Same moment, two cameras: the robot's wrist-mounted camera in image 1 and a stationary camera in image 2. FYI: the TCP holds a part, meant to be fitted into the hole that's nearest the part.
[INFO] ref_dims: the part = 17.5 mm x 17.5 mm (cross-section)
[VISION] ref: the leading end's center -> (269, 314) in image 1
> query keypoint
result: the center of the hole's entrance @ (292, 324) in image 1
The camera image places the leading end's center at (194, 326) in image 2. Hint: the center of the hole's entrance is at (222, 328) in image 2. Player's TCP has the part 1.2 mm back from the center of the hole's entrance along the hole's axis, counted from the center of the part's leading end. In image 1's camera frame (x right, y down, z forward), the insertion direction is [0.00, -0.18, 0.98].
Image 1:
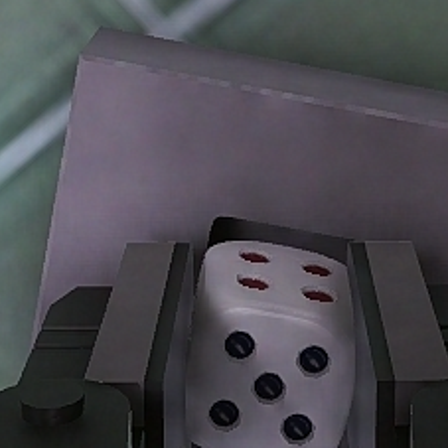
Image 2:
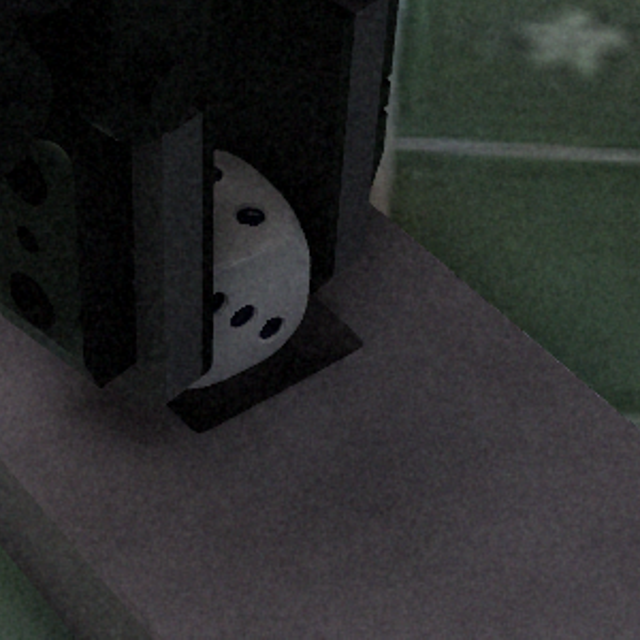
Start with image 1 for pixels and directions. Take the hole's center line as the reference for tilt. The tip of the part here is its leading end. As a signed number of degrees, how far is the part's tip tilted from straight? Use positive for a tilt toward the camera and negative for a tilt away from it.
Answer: +3°

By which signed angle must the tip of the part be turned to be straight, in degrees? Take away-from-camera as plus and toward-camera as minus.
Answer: +3°

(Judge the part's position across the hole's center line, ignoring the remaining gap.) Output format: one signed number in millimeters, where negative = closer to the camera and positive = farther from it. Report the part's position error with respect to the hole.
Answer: -1.6

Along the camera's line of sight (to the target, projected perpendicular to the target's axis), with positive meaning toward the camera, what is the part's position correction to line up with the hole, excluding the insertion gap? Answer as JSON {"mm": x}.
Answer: {"mm": -1.6}

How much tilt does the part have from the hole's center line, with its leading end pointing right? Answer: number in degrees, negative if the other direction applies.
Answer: -1

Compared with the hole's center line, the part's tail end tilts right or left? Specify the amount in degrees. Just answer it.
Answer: right, 1°

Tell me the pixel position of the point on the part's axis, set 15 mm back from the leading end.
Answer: (268, 376)

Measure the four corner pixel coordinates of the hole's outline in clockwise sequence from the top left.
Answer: (213, 213), (410, 250), (370, 433), (178, 398)

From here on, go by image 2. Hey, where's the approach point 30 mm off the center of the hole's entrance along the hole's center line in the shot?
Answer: (218, 111)

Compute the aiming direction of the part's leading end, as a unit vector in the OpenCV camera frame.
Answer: [-0.03, 0.75, 0.66]

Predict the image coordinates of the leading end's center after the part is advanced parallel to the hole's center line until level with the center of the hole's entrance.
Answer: (194, 333)

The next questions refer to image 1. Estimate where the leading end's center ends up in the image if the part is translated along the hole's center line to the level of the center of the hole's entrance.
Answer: (270, 310)
